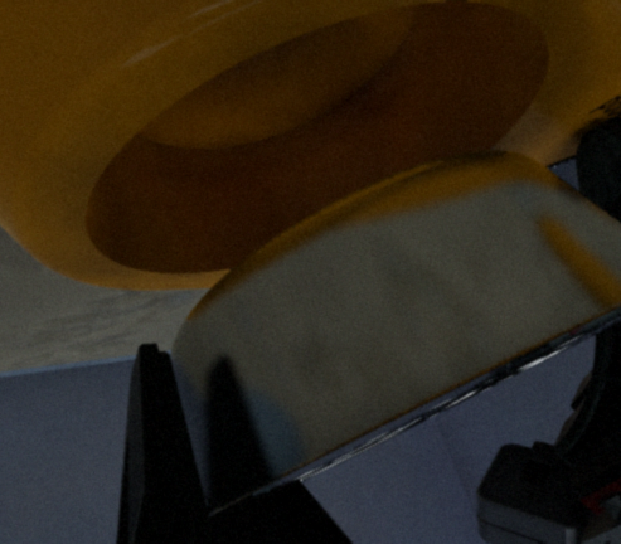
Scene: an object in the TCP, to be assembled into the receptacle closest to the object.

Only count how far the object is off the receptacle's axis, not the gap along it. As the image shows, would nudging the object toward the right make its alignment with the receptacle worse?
No
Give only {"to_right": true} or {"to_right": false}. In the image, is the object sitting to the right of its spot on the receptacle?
{"to_right": false}
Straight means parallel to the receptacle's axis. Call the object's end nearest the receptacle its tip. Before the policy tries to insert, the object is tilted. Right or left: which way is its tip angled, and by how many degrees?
Left, 8 degrees
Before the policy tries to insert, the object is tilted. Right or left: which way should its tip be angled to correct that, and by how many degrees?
Right, 8 degrees
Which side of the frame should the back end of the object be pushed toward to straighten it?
Left
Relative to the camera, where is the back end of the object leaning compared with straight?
Toward the camera
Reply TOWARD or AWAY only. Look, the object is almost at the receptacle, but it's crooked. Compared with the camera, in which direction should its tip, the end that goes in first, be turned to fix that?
TOWARD
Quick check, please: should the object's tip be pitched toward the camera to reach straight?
Yes
